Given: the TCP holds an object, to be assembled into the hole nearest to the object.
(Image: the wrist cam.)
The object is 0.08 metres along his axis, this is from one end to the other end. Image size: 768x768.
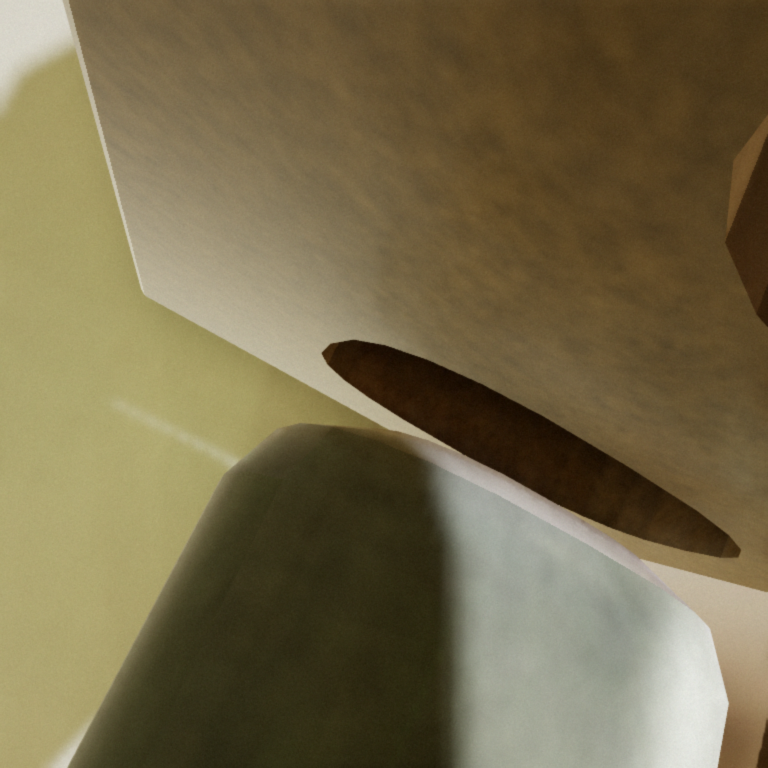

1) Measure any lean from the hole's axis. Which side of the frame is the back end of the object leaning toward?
Right

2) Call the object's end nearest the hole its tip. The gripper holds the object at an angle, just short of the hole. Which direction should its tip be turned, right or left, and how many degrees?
Right, 4 degrees

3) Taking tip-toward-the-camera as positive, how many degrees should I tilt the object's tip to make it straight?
9 degrees

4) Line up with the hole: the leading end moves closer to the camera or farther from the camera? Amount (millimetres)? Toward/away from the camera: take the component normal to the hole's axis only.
8 mm farther

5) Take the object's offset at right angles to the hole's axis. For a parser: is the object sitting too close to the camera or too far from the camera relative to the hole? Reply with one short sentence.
It is too close to the camera.
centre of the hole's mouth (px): (523, 456)
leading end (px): (495, 510)
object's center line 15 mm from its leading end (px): (436, 680)
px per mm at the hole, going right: 9.9
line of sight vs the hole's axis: 78 degrees
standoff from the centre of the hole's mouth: 7 mm
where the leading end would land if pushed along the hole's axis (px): (526, 439)
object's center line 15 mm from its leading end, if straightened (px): (424, 672)
